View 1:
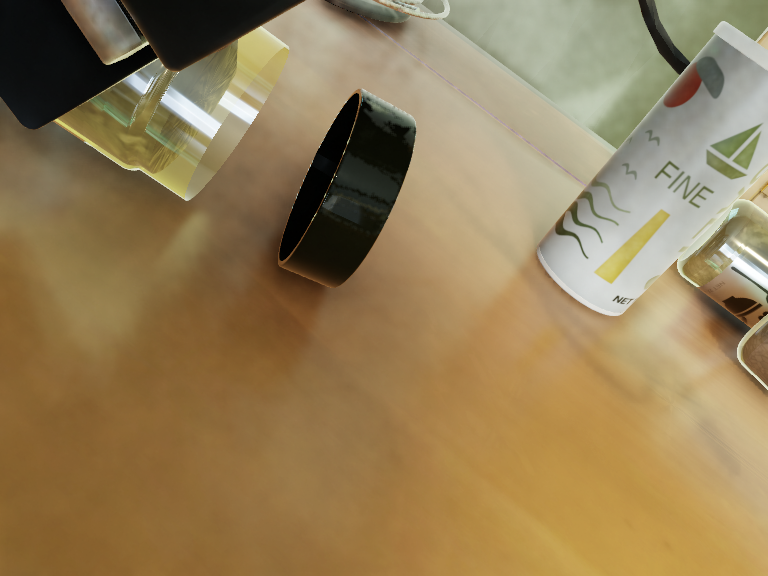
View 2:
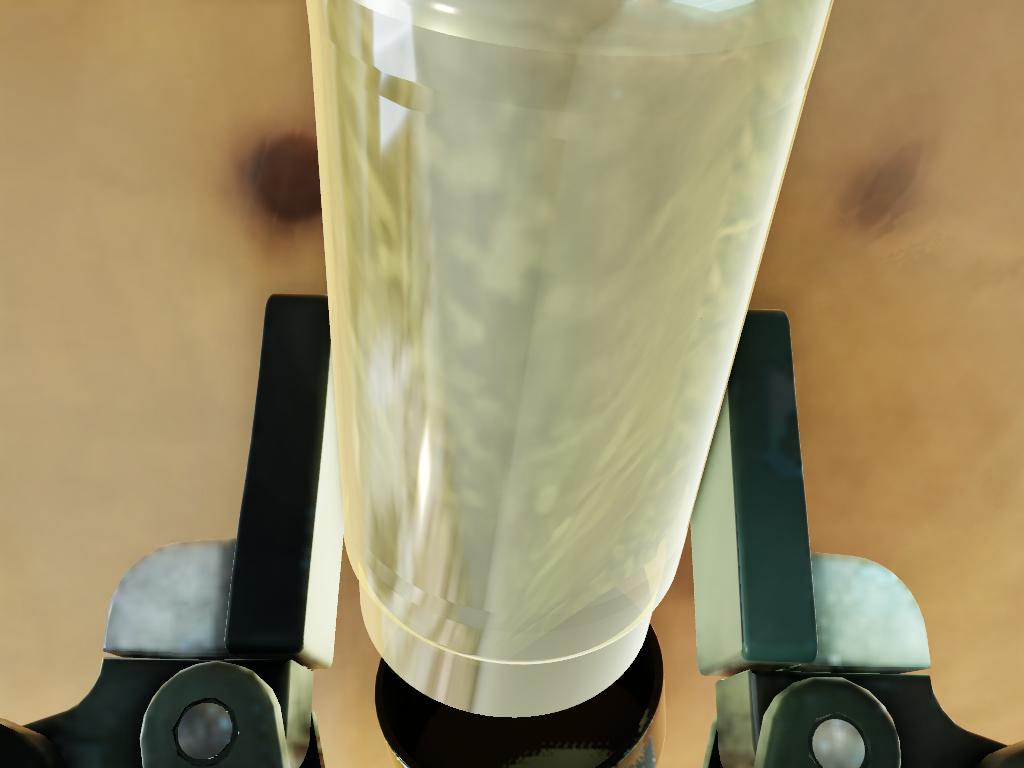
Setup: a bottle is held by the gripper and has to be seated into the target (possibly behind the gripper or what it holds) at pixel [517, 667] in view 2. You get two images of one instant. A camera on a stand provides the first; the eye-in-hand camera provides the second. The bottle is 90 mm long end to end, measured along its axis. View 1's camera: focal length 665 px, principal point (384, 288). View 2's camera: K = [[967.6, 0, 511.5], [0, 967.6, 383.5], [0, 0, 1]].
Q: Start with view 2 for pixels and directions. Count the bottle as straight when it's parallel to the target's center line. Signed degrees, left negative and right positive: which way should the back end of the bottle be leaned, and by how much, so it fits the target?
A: -10°

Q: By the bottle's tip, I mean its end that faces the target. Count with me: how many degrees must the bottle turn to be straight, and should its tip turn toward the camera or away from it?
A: 7 degrees, toward the camera.

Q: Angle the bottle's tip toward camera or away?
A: toward

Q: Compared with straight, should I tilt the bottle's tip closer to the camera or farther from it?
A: Closer to the camera.

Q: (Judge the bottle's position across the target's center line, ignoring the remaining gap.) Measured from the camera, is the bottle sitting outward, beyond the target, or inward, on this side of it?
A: Inward

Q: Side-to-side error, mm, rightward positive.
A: 0.6 mm

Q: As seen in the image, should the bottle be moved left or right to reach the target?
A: Left
